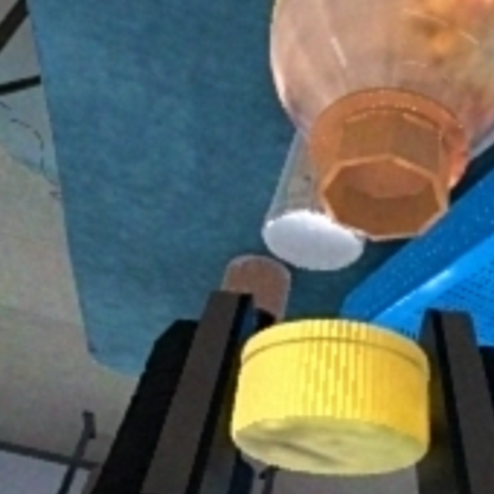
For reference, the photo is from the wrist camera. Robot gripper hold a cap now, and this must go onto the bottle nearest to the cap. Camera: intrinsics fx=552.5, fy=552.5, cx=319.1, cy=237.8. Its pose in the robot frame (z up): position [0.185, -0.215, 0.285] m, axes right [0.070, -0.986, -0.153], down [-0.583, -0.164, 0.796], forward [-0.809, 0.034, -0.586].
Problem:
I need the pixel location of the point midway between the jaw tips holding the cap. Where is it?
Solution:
[333, 363]
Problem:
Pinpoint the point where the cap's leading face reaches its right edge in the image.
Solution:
[427, 369]
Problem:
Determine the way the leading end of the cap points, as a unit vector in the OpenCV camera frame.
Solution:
[0.07, -0.80, 0.59]
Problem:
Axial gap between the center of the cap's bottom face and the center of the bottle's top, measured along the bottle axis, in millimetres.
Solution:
30.8 mm
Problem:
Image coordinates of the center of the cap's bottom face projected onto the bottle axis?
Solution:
[363, 351]
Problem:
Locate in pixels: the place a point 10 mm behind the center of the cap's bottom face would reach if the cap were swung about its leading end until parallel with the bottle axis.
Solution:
[325, 423]
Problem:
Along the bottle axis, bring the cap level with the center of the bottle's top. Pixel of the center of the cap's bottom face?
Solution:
[355, 218]
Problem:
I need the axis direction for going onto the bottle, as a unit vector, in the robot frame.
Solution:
[0.00, 0.00, -1.00]
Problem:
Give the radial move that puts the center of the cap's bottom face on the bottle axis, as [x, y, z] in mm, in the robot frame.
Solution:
[6.3, -4.0, 0.0]
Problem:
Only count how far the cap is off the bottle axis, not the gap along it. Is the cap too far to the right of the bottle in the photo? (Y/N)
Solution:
N
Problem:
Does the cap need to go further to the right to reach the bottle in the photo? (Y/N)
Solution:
Y
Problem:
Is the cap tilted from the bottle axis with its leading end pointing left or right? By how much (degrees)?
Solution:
5° left
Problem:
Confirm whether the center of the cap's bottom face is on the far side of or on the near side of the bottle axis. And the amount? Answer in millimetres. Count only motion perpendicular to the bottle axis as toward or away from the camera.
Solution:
6.1 mm to the far side
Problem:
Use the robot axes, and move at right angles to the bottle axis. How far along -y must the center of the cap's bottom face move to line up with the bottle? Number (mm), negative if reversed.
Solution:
4.0
